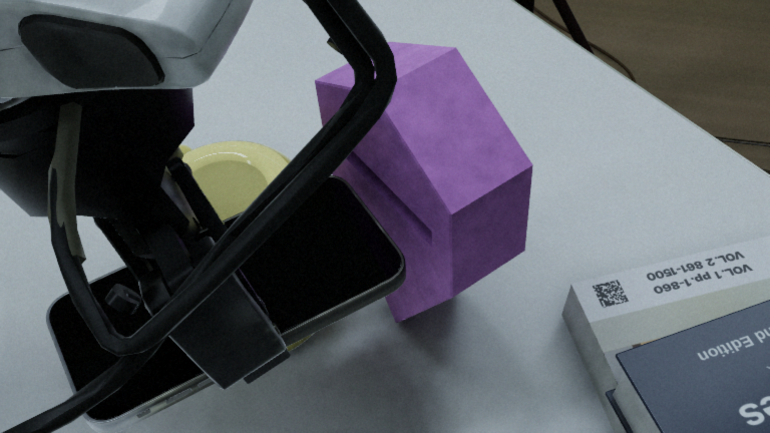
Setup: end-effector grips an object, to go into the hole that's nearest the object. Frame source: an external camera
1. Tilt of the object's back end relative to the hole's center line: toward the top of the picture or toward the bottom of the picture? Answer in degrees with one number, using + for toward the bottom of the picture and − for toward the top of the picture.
-5

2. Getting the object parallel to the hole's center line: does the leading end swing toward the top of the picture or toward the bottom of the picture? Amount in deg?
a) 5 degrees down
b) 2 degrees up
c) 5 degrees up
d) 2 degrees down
c

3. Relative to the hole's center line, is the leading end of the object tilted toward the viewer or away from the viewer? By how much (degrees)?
3 degrees toward

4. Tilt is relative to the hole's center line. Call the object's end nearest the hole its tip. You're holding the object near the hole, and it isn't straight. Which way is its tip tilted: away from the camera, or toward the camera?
toward

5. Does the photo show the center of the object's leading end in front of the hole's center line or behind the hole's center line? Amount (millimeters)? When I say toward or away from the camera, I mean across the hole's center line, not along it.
7.4 mm behind

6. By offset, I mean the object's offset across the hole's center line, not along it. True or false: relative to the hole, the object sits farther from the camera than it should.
True

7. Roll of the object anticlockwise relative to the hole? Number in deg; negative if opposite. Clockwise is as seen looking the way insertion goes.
2
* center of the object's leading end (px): (375, 221)
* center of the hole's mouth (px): (381, 188)
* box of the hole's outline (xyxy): [335, 133, 432, 247]
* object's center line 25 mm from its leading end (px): (327, 245)
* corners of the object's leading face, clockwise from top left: (343, 175), (408, 258), (409, 271), (345, 188)
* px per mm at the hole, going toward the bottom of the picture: 2.2
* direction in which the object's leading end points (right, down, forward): [0.87, -0.42, 0.28]
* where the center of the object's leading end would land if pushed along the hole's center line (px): (390, 213)
